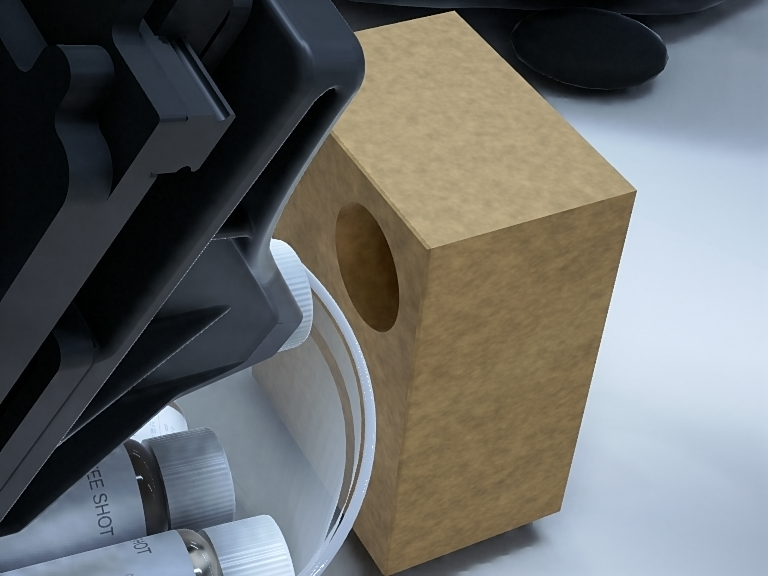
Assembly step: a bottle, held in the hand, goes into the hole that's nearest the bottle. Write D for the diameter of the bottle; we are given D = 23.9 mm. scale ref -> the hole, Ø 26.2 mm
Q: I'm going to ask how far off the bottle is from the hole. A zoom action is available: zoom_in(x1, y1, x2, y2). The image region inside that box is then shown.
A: zoom_in(210, 110, 490, 390)
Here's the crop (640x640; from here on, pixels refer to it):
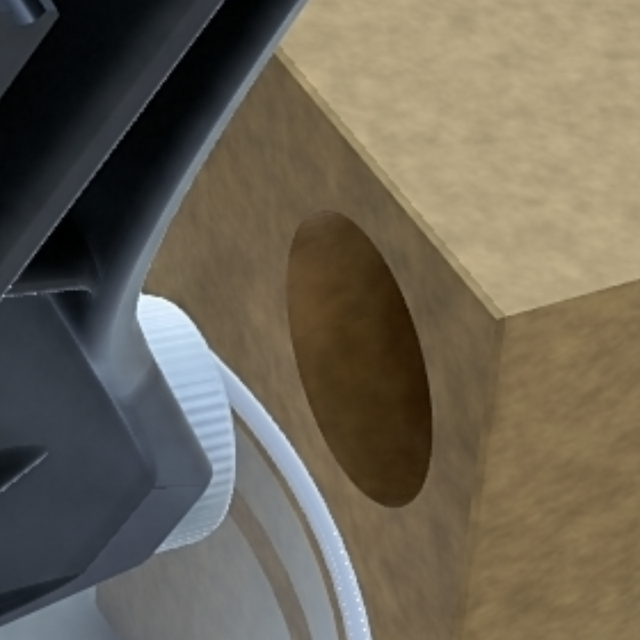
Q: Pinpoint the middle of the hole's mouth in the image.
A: [357, 359]
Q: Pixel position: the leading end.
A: [175, 416]
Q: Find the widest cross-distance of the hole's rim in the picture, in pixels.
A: 309
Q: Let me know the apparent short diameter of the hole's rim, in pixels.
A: 125
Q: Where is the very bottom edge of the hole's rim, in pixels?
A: [399, 507]
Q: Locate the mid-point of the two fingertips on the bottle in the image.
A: [99, 385]
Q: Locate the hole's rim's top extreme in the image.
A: [315, 210]
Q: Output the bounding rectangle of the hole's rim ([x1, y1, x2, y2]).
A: [286, 209, 432, 507]
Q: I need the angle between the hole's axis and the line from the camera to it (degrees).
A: 66
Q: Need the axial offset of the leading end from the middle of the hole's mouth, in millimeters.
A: 16.6
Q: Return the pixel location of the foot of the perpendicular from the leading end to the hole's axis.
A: [180, 409]
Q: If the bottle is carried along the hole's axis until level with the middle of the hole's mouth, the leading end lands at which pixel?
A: [351, 366]
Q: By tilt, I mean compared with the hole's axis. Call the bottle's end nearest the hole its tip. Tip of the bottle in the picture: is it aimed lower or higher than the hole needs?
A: lower
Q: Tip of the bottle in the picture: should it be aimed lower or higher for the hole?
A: higher
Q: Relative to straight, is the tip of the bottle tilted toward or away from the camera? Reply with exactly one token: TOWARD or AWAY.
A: AWAY
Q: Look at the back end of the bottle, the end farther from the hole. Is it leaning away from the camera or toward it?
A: Toward it
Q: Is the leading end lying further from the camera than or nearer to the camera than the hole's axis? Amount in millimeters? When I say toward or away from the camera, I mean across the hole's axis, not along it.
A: 1.7 mm further
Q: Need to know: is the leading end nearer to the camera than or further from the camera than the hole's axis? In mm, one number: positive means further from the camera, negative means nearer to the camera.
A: 1.7
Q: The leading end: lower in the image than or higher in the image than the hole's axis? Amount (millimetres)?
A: 0.5 mm lower
